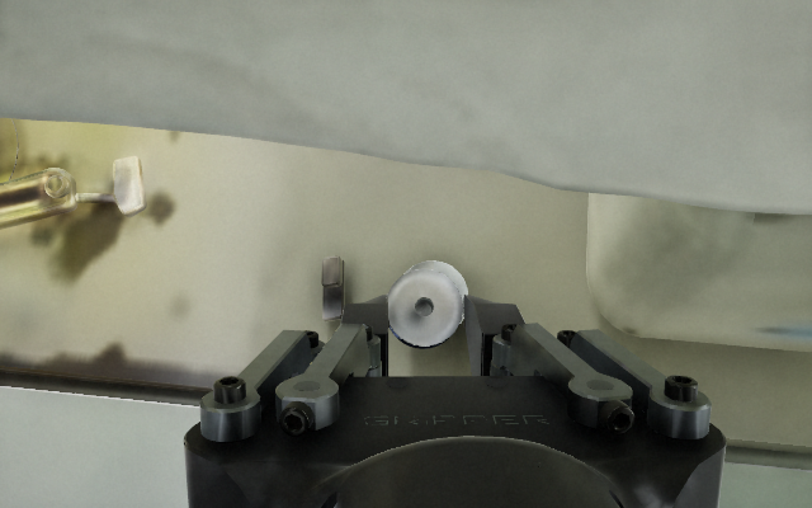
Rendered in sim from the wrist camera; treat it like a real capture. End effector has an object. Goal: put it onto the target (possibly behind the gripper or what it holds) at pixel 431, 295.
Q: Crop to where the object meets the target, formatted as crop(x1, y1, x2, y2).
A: crop(320, 180, 540, 400)
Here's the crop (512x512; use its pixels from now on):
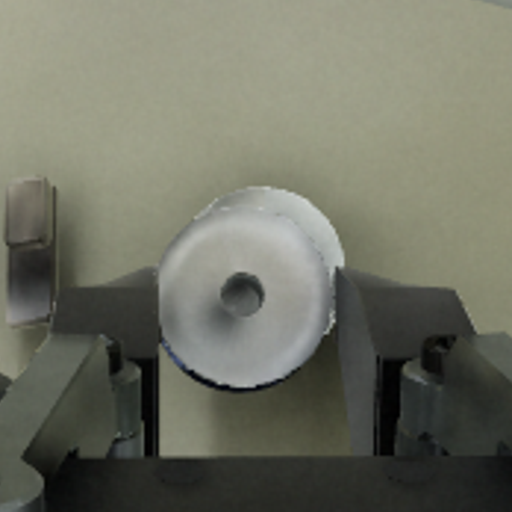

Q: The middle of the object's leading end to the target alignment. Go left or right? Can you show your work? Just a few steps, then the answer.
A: Lower end at (239, 305), target at (259, 269)
Gap along the axis ≈ 4.3 mm
Pushed straight on, it lands at (241, 310)
Its miss has a component of 19.2 px left
Scale that way ≈ 6.62 px/mm
Offset = 19.2 / 6.62 = 2.9 mm
So: Right

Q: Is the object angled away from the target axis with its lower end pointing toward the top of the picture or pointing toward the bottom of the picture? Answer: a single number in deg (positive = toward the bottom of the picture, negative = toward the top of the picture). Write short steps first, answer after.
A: Lower end at (239, 305)
10 mm back along its center line: (242, 295)
If it were straight, that would be at (235, 293)
The difference has a component of 2.4 px toward the bottom of the picture
At about 6.99 px/mm, that's 2.4 / 6.99 = 0.3 mm
Its tail end leans asin(0.3 / 10) = 2° that way, so its lower end points toward the top of the picture
So: -2

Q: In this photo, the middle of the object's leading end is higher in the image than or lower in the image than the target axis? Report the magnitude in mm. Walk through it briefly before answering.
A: Lower end at (239, 305), target at (259, 269)
Gap along the axis ≈ 4.3 mm
Pushed straight on, it lands at (241, 310)
Its miss has a component of 41.1 px toward the bottom of the picture
Scale that way ≈ 6.57 px/mm
Offset = 41.1 / 6.57 = 6.3 mm
So: Lower, 6.3 mm

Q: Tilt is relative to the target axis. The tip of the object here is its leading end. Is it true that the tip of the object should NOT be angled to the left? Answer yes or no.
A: yes

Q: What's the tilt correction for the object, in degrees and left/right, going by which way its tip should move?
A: 6° right

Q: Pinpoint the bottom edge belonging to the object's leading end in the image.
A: (239, 393)

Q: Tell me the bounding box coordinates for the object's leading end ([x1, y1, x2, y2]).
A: [153, 221, 324, 392]

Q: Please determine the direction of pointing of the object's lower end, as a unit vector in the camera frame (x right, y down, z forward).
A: [-0.02, 0.22, 0.98]
